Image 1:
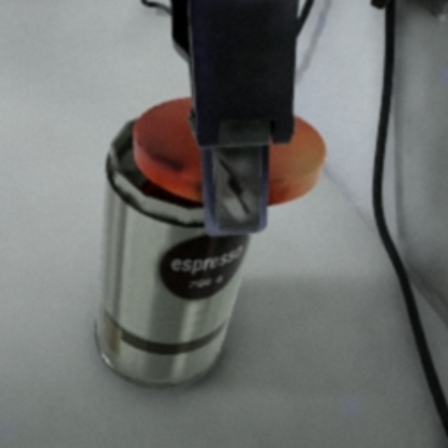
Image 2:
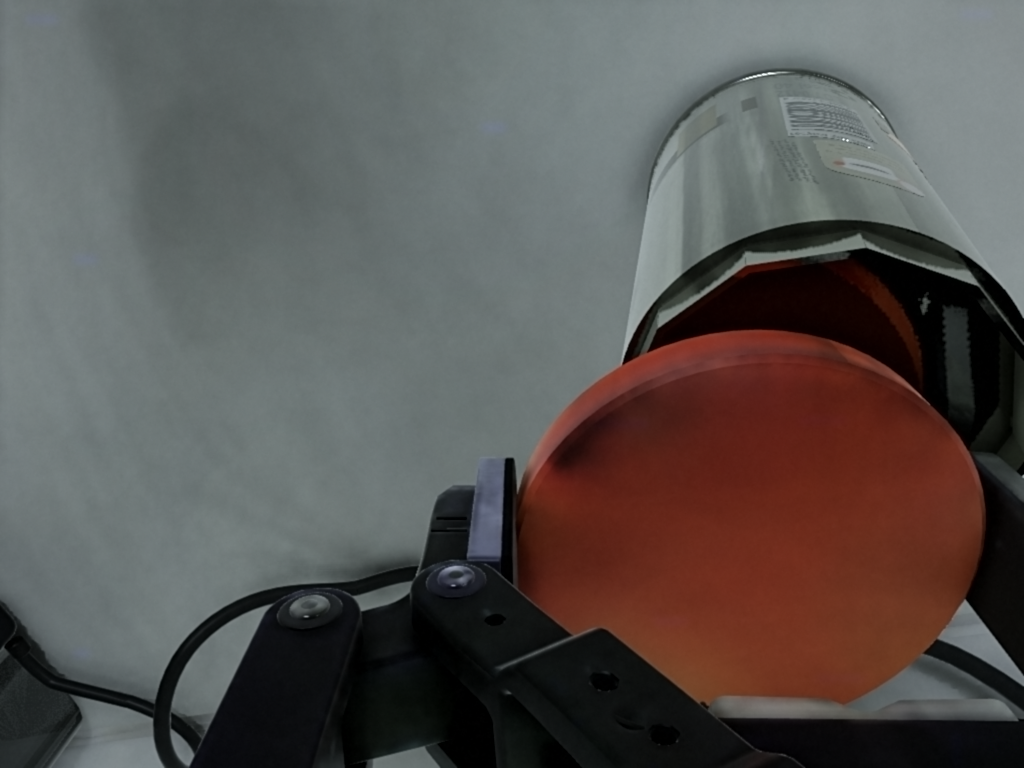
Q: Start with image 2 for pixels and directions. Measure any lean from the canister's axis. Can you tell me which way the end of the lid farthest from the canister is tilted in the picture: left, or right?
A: Right
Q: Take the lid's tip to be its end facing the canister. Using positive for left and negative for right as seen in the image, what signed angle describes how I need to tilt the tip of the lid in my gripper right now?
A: -11°
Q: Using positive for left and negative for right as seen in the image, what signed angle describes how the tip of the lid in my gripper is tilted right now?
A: 11°
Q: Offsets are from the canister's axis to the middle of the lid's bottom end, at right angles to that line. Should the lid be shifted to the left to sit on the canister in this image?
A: No
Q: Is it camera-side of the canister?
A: No.
